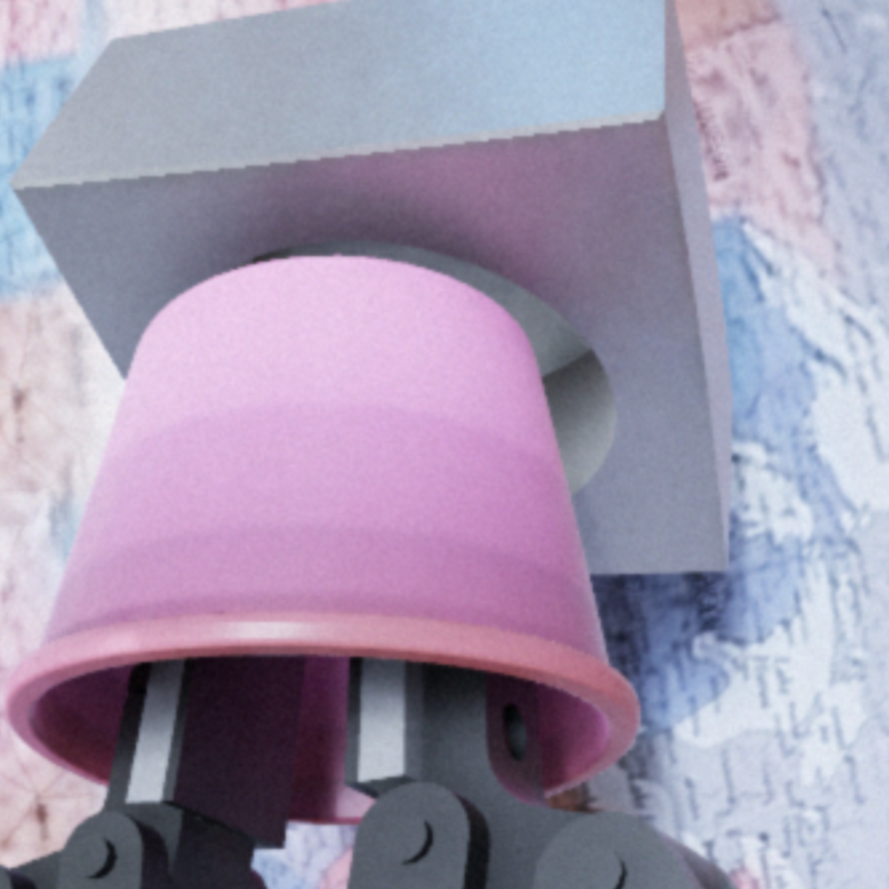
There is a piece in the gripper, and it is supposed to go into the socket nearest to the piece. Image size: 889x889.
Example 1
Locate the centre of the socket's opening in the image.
(393, 405)

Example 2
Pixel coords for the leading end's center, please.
(335, 386)

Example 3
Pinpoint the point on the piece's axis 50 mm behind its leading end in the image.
(320, 731)

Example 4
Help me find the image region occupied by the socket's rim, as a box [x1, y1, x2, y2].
[183, 240, 615, 529]

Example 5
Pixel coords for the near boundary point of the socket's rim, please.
(443, 254)

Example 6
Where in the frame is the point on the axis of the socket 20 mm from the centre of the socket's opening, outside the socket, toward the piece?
(360, 513)

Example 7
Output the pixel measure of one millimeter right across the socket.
6.7

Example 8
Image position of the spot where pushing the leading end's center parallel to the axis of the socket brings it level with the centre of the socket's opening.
(348, 348)

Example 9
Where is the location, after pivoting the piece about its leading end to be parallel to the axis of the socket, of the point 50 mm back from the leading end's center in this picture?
(220, 706)

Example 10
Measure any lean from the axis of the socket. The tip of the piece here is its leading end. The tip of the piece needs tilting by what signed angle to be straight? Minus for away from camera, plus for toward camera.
-2°

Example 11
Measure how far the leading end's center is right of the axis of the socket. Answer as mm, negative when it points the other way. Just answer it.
-8.7

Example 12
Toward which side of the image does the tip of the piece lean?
Left

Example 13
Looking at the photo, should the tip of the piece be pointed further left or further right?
It should be pointed further right.

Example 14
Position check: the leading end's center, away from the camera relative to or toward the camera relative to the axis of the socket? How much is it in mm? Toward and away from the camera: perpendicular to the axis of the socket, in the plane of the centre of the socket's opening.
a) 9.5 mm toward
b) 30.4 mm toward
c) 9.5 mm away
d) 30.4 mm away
a

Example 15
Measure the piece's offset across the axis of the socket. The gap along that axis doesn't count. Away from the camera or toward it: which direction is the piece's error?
Toward the camera.
